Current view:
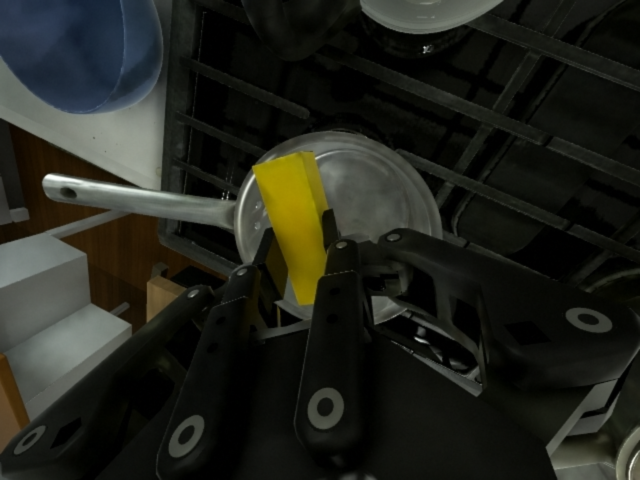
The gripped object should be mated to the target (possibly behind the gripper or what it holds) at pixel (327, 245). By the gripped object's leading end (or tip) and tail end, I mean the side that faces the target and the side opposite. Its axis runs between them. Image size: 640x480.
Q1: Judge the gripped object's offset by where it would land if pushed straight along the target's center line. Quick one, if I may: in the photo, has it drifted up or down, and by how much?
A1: Up, 25 mm
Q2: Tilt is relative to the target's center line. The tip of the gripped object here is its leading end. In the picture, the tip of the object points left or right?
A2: left
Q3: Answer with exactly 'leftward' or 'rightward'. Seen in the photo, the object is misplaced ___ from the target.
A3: leftward
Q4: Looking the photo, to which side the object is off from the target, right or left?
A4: Left
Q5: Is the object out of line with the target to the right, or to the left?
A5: left
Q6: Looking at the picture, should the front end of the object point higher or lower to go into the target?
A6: higher
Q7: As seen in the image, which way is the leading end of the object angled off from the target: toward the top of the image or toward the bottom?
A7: bottom
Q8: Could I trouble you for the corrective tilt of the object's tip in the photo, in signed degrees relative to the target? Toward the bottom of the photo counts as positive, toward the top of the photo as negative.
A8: -3°
